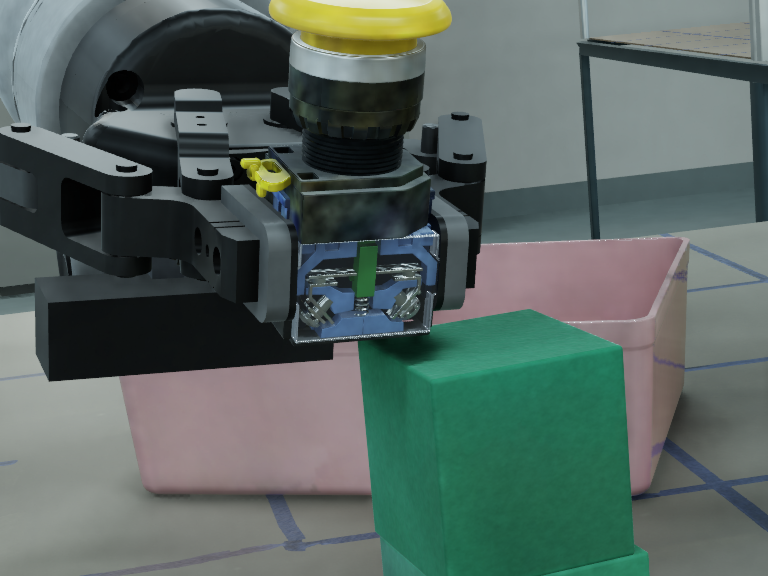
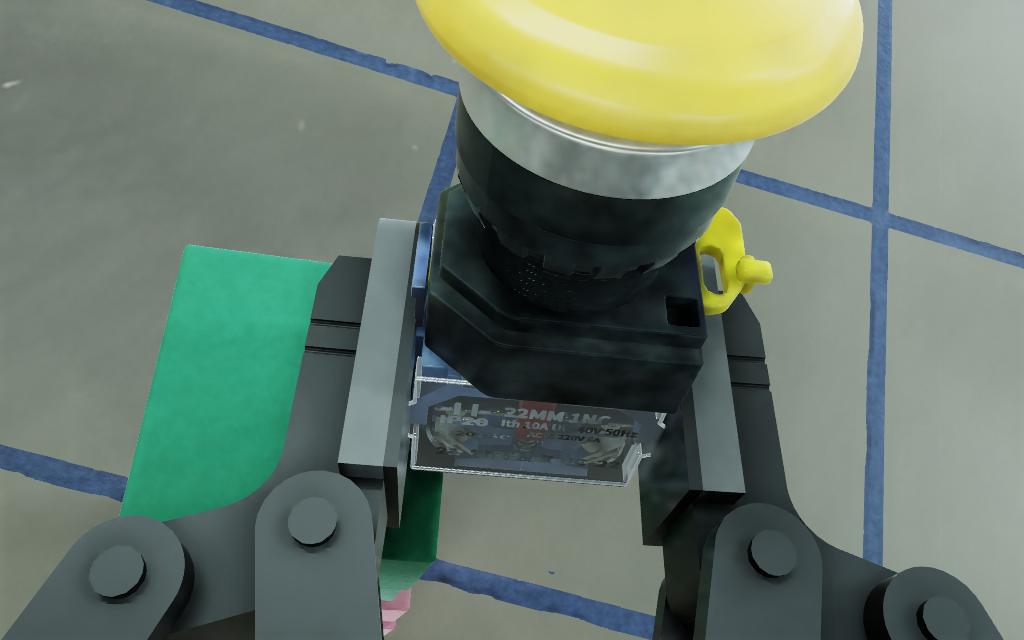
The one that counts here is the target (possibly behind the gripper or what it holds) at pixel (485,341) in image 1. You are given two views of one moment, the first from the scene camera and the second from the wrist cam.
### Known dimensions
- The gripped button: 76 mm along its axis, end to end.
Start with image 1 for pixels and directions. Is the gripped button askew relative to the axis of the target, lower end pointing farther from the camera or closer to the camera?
Farther
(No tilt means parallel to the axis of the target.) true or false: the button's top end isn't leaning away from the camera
true
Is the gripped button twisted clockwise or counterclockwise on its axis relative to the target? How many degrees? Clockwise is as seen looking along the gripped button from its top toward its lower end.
Clockwise, 1°
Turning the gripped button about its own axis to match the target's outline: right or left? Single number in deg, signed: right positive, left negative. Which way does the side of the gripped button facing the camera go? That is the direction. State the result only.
1
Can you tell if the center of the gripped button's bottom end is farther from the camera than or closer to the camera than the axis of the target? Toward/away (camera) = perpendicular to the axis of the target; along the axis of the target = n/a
Closer
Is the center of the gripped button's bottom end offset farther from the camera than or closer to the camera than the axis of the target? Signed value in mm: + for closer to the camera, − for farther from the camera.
10.8
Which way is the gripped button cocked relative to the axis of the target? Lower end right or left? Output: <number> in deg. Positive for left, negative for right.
9
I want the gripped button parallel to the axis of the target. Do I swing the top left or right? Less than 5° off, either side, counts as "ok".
Left
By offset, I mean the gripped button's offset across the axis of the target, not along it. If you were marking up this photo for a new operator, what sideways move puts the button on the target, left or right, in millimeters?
Right, 31.8 mm
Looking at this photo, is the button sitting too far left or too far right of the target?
It's sitting too far left.
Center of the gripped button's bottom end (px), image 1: (344, 318)
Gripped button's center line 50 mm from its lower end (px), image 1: (357, 105)
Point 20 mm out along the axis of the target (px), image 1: (478, 257)
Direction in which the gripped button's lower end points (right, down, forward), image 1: [-0.06, 0.92, 0.38]
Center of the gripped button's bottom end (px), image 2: (521, 402)
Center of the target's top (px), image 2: (304, 394)
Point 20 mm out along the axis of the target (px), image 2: (298, 350)
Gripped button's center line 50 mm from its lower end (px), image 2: (583, 162)
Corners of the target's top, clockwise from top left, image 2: (183, 240), (461, 277), (437, 563), (110, 539)
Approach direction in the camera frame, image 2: [-0.19, 0.39, 0.90]
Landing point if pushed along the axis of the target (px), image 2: (508, 421)
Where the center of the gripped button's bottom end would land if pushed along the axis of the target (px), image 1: (349, 363)
